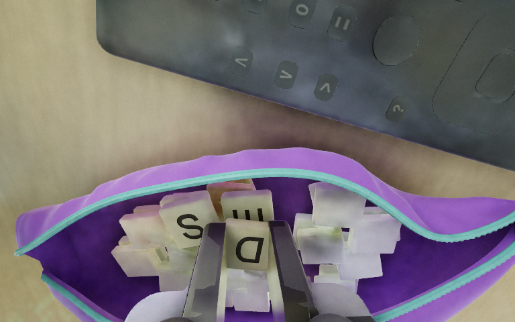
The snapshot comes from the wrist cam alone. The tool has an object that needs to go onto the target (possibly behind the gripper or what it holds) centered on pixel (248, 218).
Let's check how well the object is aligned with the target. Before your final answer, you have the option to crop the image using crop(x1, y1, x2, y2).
crop(190, 170, 300, 280)
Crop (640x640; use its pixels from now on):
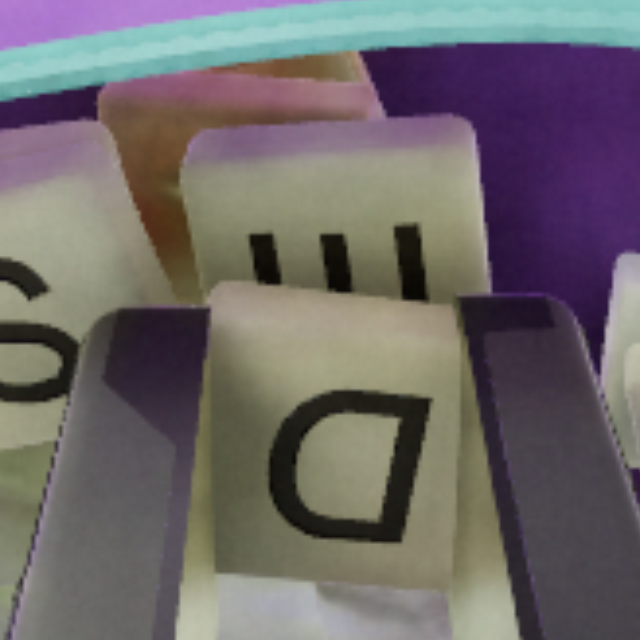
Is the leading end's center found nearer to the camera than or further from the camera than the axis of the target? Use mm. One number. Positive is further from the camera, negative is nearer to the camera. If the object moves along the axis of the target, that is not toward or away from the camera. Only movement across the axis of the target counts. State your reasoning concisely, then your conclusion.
Leading end at (338, 416), target at (339, 281)
Gap along the axis ≈ 4.1 mm
Pushed straight on, it lands at (344, 372)
Its miss has a component of 89.1 px further from the camera
Scale that way ≈ 12.1 px/mm
Offset = 89.1 / 12.1 = 7.4 mm
Final answer: 7.4
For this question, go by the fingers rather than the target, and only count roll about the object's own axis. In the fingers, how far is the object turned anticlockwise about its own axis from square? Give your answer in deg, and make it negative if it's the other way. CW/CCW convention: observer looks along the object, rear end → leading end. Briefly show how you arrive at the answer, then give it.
Across its leading end, its midline runs from (191, 401) to (481, 431)
Square in the fingers, that would run from (190, 419) to (484, 414)
So it's rolled about 8° clockwise
Final answer: -8
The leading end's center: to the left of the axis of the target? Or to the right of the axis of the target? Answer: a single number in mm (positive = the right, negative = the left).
1.3
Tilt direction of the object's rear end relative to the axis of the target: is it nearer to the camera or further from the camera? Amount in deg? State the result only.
Nearer, 6°
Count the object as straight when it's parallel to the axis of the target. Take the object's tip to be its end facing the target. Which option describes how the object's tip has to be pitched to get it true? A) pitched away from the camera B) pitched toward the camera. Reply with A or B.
B
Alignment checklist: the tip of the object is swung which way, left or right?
left
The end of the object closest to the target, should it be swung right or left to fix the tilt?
It should be swung right.
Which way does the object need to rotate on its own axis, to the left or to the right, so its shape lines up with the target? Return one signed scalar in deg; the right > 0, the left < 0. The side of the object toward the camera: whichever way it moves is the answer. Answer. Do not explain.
-16
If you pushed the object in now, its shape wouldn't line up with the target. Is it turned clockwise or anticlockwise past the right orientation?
It's turned clockwise past it.
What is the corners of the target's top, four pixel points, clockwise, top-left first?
(170, 165), (473, 147), (498, 390), (219, 401)
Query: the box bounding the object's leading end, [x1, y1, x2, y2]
[173, 272, 510, 548]
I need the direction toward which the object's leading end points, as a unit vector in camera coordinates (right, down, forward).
[-0.06, -0.32, 0.95]
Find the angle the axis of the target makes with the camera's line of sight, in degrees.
38°
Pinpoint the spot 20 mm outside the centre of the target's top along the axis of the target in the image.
(298, 529)
